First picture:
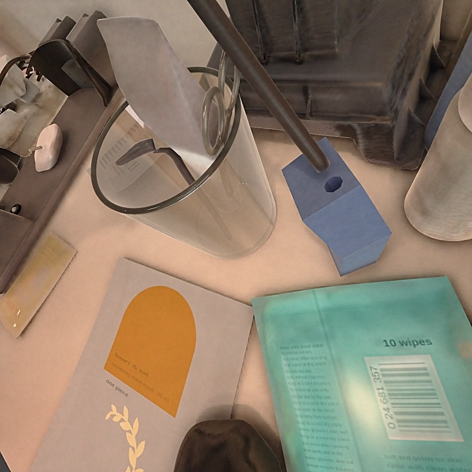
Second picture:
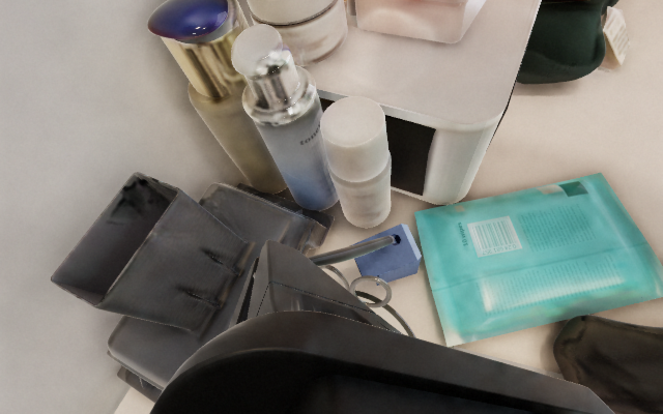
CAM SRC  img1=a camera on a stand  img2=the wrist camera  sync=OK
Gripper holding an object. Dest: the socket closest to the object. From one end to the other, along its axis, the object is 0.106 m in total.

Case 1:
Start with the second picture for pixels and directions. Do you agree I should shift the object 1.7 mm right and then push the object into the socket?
No. Swing the object's back end 11 degrees right and 4 degrees up in the image, pivoting on its leading end. Then make that move, and guide it straight in.
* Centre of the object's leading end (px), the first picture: (323, 166)
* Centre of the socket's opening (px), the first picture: (333, 184)
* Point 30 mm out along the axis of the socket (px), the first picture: (288, 125)
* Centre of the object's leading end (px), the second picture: (389, 239)
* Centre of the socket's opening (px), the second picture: (394, 239)
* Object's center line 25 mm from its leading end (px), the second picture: (372, 244)
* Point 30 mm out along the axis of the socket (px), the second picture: (386, 241)
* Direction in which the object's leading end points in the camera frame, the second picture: [0.49, -0.01, 0.87]
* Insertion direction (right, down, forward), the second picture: [0.32, 0.07, 0.95]
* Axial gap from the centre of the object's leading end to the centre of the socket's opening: 8.2 mm
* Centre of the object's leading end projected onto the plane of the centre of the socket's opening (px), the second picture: (391, 239)
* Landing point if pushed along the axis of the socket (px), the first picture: (333, 180)
